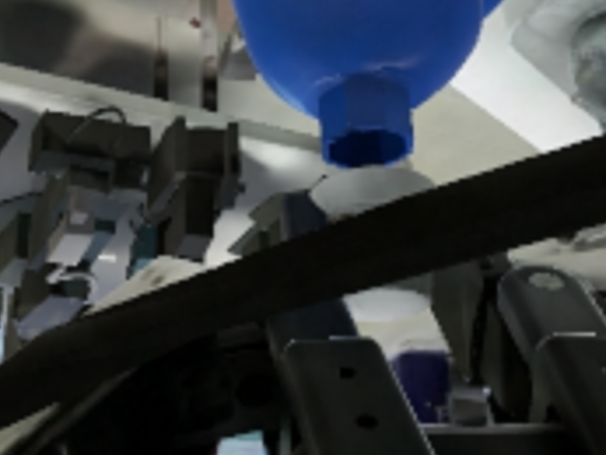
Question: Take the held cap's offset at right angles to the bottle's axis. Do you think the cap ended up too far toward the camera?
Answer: Yes

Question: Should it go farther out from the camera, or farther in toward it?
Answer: Farther out from the camera, 3.9 mm.

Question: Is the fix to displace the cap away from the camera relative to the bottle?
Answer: Yes
